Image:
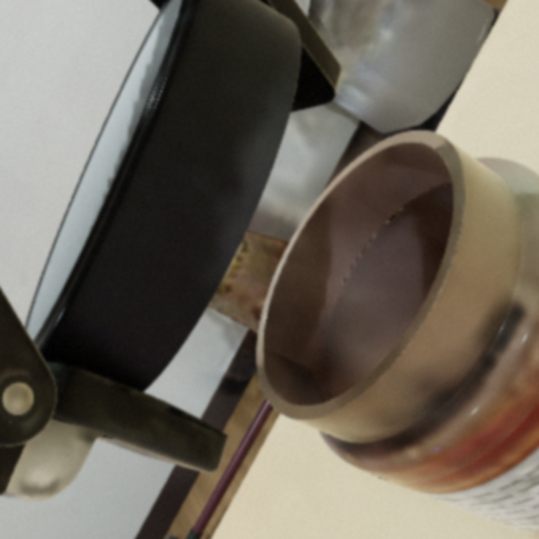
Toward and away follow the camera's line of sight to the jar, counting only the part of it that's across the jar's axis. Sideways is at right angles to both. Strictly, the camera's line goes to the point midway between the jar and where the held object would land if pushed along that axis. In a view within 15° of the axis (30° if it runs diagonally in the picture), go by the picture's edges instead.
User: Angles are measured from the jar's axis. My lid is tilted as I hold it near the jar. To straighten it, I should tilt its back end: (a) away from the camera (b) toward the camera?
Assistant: b

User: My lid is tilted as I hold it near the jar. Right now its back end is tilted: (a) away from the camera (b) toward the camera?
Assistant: a

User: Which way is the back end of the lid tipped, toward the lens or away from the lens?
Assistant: Away from the lens

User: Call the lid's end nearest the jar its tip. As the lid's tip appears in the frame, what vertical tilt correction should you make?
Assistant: Tip tilted down

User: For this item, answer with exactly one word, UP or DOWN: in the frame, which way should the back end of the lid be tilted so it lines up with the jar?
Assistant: UP

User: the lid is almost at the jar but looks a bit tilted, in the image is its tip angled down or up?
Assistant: its tip is angled up.

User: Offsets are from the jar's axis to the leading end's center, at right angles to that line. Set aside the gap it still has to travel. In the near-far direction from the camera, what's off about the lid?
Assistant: It's too near the camera.

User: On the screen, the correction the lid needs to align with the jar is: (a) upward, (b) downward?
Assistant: (a) upward
